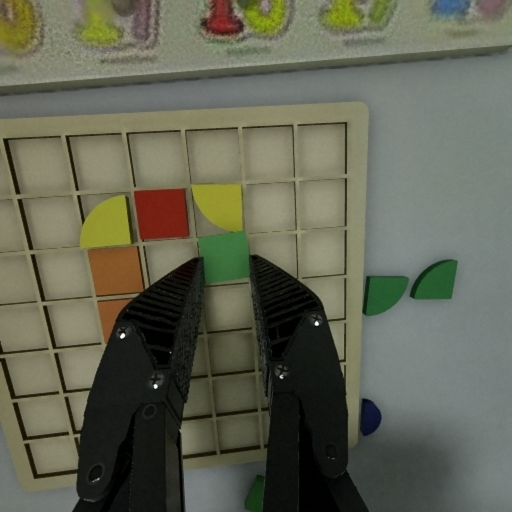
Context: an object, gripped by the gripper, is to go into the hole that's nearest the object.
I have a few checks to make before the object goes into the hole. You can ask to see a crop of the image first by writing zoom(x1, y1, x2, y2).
zoom(180, 190, 300, 310)
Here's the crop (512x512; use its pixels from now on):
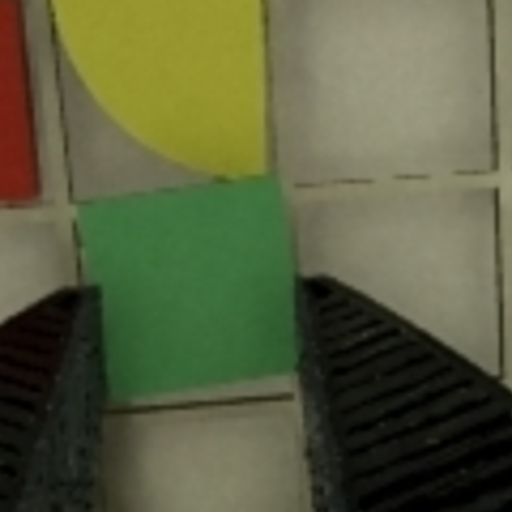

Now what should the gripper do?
Roll the object 5 degrees clockwise, as seen from its rear end. Shift the object 1.6 mm left and 4.3 mm toward the bottom of the picture. Then slide it straight in.

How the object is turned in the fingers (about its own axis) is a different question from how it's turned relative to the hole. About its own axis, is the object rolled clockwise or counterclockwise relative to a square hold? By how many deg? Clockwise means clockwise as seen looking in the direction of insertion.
Counterclockwise, 6 degrees

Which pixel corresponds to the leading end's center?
(196, 283)

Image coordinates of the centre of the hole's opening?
(185, 311)

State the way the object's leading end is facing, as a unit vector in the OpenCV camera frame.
[-0.06, -0.16, 0.99]

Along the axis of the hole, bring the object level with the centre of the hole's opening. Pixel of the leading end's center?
(197, 280)
